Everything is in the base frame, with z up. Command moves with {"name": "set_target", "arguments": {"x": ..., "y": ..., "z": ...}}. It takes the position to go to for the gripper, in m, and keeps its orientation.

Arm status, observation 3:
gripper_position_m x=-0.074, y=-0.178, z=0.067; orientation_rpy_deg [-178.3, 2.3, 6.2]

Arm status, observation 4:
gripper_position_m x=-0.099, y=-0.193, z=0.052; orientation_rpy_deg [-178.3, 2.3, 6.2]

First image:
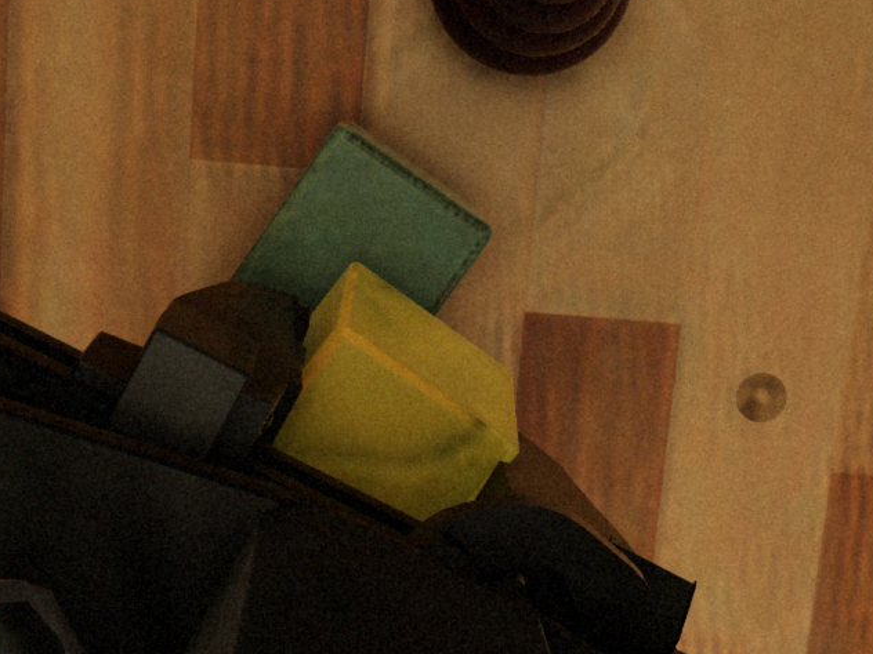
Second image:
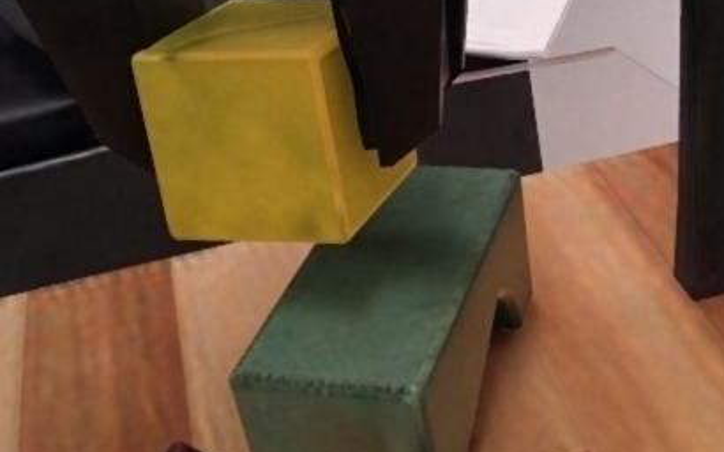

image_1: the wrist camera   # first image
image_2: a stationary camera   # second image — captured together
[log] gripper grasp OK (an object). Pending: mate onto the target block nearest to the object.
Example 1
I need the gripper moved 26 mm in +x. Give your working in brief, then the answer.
Now at x=-0.099, y=-0.193, z=0.052
Move by x=0.026, y=0.000, z=0.000
x: -0.099 + 0.026 = -0.073
y: -0.193 + 0.000 = -0.193
z: 0.052 + 0.000 = 0.052
Final answer: {"name": "set_target", "arguments": {"x": -0.073, "y": -0.193, "z": 0.052}}
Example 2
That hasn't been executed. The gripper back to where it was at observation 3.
{"name": "set_target", "arguments": {"x": -0.074, "y": -0.178, "z": 0.067}}
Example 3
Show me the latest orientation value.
[-178.3, 2.3, 6.2]
